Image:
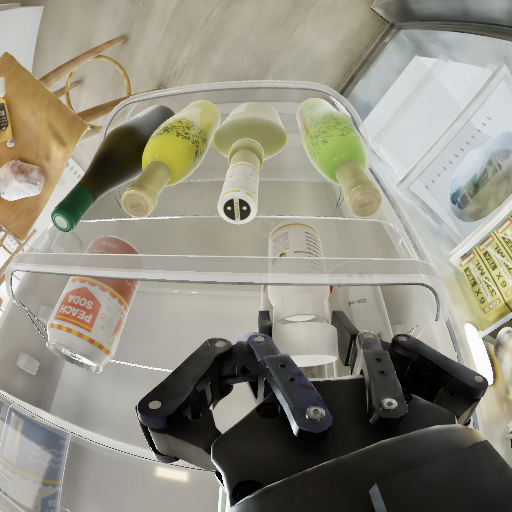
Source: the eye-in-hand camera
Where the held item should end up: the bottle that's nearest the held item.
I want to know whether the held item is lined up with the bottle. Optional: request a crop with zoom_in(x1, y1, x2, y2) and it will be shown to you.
zoom_in(250, 280, 360, 390)
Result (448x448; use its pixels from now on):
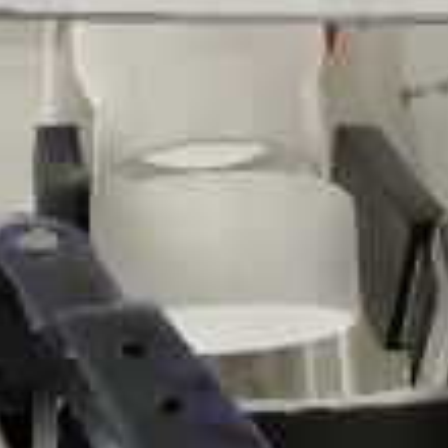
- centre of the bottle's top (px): (209, 197)
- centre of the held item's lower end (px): (211, 216)
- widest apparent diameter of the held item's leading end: 284 px
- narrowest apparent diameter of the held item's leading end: 79 px
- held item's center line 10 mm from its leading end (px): (213, 278)
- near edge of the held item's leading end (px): (208, 171)
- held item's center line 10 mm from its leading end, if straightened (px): (214, 274)
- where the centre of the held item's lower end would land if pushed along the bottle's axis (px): (209, 184)
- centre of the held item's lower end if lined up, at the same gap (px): (211, 227)

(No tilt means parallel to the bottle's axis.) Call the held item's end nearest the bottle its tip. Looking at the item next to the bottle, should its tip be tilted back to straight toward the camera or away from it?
Its tip should be tilted back away from the camera.

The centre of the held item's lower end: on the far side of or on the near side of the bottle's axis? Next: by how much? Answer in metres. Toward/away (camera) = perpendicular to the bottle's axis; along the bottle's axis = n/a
0.004 m to the near side
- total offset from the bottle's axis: 0.004 m
